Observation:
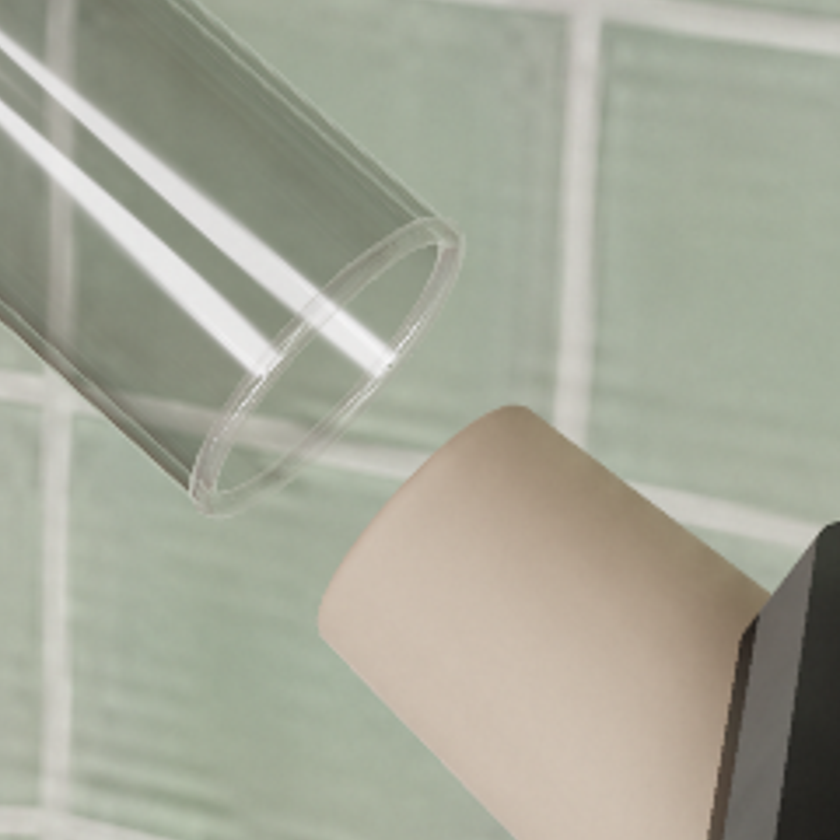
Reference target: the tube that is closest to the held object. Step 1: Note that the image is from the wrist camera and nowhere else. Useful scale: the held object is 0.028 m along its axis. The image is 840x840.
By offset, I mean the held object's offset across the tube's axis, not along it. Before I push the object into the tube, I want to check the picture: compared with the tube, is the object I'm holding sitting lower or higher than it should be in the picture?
lower
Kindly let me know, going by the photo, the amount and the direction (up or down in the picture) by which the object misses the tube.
Down, 2.6 mm
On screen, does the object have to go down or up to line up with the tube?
Up
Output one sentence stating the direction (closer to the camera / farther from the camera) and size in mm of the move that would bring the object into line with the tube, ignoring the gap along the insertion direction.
Move it 3.9 mm farther from the camera.
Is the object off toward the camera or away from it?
toward
